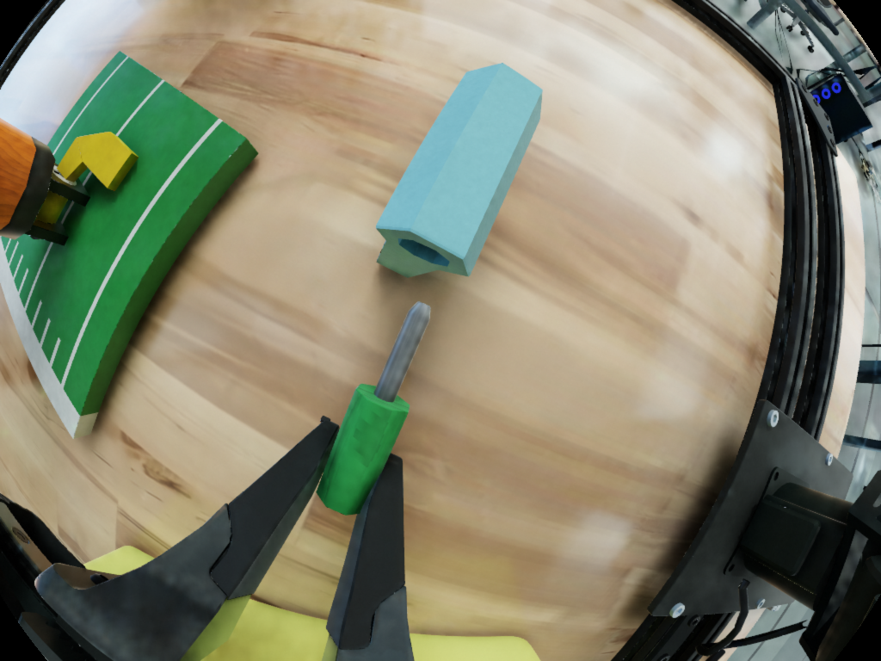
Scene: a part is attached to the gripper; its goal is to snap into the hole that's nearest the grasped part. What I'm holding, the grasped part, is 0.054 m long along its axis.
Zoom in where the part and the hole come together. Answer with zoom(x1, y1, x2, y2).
zoom(290, 150, 650, 510)
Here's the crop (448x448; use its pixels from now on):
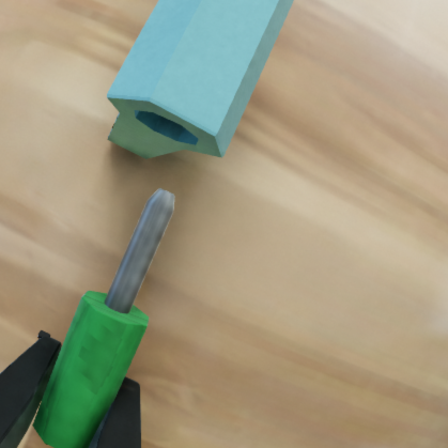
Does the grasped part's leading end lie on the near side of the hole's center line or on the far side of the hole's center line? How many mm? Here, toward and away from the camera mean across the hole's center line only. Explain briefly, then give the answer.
Leading end at [167, 191], hole at [165, 127]
Gap along the axis ≈ 12.4 mm
Pushed straight in, it lands at [195, 130]
Its miss has a component of 10.3 px to the near side
Scale that way ≈ 1.29 px/mm
Offset = 10.3 / 1.29 = 8.0 mm
So: Near side, 8.0 mm
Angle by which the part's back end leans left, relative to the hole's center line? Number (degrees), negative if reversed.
-1
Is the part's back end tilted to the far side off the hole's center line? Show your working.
If it were straight, the part would be seen about 84° from end-on
It's seen about 91° from end-on
Its back end leans 91 - 84 = 7° to the far side, so its leading end points to the near side
So: Yes
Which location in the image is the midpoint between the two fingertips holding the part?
[93, 364]
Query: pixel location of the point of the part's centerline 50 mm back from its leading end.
[70, 419]
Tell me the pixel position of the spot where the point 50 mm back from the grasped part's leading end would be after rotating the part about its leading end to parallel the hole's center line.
[60, 431]
